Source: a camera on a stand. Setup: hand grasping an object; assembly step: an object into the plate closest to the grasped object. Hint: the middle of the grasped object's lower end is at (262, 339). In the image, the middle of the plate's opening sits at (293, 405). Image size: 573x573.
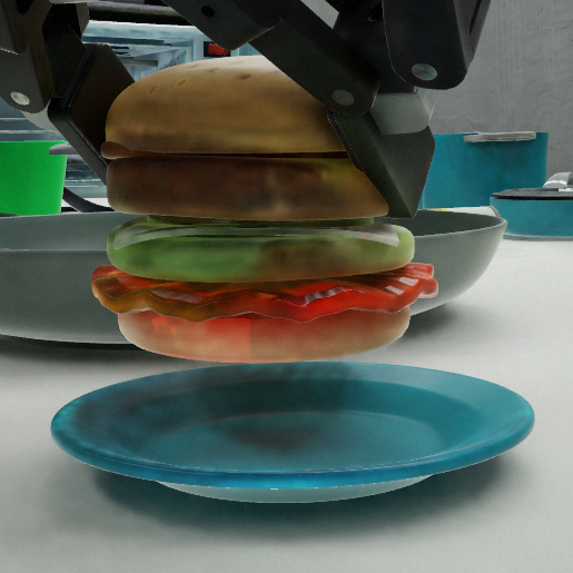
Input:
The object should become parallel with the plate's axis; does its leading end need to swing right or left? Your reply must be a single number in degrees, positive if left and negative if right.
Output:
-1
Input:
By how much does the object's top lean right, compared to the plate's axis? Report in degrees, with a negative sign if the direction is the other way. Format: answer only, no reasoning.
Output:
1
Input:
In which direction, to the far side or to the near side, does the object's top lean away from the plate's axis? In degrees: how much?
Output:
0 deg
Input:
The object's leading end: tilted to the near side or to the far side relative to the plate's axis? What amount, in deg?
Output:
0 deg
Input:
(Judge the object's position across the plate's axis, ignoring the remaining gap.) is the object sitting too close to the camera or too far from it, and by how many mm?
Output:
too far from the camera, 24 mm
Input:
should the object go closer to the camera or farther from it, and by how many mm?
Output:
closer to the camera, 24 mm
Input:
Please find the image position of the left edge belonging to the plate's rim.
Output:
(72, 410)
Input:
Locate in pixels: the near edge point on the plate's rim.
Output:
(298, 467)
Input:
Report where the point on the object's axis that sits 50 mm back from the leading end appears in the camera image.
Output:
(262, 120)
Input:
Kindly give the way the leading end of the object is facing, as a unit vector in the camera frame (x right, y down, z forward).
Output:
[-0.01, 0.99, 0.15]
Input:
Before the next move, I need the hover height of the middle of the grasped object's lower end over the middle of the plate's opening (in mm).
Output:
10 mm
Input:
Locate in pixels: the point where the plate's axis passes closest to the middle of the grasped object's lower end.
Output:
(292, 357)
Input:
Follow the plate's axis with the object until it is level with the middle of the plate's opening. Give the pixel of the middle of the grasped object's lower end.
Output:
(263, 382)
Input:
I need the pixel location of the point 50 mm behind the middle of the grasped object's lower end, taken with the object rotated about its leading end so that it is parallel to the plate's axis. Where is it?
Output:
(256, 120)
